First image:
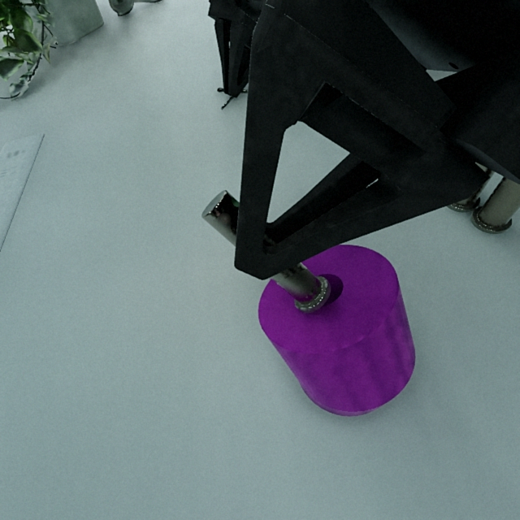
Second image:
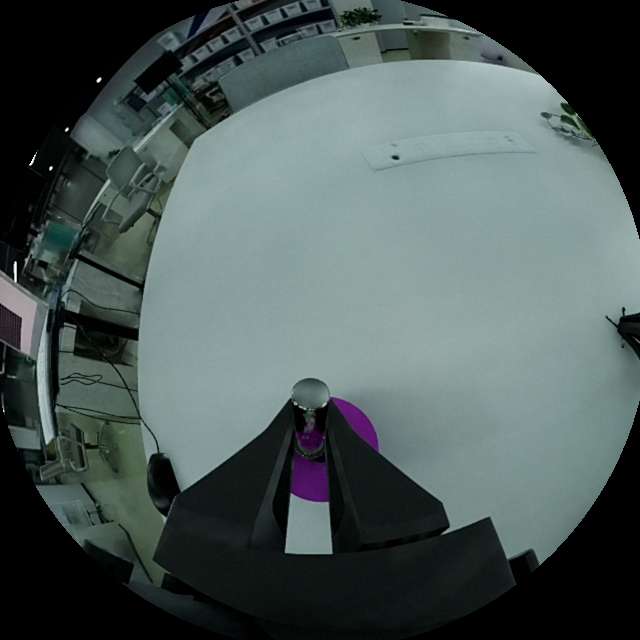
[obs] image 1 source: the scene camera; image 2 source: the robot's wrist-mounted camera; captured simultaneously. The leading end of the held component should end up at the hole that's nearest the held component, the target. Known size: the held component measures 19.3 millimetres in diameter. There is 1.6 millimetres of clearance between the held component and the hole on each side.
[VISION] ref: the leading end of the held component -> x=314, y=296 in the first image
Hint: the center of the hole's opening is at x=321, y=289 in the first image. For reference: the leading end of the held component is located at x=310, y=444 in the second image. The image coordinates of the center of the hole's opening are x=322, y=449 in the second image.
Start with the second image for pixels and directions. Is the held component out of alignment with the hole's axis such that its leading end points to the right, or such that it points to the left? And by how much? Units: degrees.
Left, 1°

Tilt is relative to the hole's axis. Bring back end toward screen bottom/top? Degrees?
Toward screen bottom, 17°
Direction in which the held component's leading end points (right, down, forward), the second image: [-0.04, 0.75, 0.66]
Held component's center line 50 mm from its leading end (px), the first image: x=240, y=227

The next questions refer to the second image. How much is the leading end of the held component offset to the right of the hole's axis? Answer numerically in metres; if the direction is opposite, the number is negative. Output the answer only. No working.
-0.0078

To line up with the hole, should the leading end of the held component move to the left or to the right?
Right
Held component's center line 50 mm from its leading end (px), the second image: x=310, y=410

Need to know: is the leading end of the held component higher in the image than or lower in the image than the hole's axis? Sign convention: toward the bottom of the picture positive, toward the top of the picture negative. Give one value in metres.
-0.0032

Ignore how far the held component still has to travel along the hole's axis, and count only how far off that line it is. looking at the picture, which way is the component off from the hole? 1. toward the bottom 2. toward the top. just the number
2
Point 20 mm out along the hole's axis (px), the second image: x=324, y=450
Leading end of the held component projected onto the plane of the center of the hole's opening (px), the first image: x=317, y=302
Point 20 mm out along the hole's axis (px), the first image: x=307, y=261
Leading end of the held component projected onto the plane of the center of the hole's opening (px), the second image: x=310, y=444

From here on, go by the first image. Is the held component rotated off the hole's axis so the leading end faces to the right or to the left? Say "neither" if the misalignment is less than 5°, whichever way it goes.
Right

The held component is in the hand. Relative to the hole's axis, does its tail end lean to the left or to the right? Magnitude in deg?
Left, 17°
